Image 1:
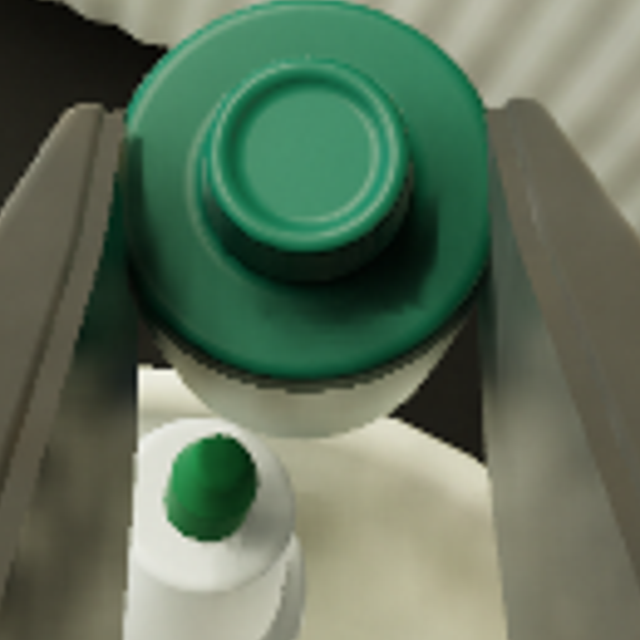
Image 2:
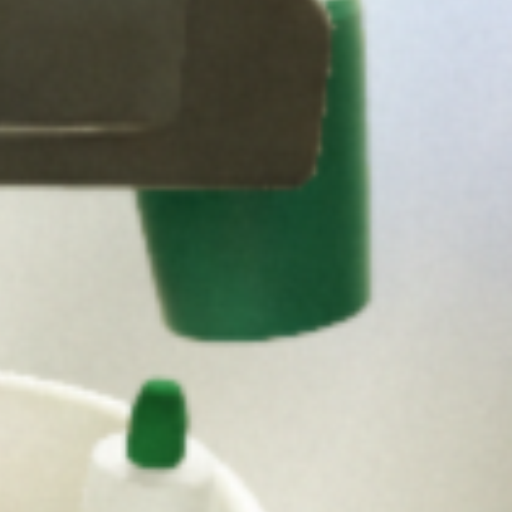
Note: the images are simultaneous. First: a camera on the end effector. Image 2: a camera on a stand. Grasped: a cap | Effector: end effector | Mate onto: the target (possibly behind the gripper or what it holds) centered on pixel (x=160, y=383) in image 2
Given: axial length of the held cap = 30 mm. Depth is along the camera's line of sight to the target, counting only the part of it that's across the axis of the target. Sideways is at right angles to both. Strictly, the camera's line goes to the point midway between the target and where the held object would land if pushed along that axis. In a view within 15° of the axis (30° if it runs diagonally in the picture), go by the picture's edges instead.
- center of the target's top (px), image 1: x=222, y=462
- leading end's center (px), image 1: x=302, y=292
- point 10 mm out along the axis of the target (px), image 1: x=249, y=416
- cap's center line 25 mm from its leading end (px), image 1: x=300, y=171
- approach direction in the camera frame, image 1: [-0.18, 0.36, 0.92]
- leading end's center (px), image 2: x=265, y=313
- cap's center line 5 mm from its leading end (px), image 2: x=259, y=252
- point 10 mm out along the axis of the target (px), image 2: x=159, y=274
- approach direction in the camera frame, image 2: [0.06, 0.82, 0.57]
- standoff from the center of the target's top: 7 mm
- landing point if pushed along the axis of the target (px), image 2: x=263, y=391
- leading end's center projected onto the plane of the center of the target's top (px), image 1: x=282, y=329

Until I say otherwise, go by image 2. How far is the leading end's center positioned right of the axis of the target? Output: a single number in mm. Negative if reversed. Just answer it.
9

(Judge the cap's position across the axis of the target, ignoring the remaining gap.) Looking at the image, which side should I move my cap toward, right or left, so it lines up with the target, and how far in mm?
Left, 9 mm

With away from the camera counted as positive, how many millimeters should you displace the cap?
2 mm

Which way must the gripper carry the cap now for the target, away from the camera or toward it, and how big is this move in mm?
Away from the camera, 2 mm.

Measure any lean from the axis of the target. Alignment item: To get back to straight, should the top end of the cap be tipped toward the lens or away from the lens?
The top end should be tipped 9° toward the lens.

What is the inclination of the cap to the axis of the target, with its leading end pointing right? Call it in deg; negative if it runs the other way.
7

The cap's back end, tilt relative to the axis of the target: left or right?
left

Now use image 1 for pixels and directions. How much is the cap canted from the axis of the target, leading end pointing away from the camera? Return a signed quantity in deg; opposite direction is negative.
9

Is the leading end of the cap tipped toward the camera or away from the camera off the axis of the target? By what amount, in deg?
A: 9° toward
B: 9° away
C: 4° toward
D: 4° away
B
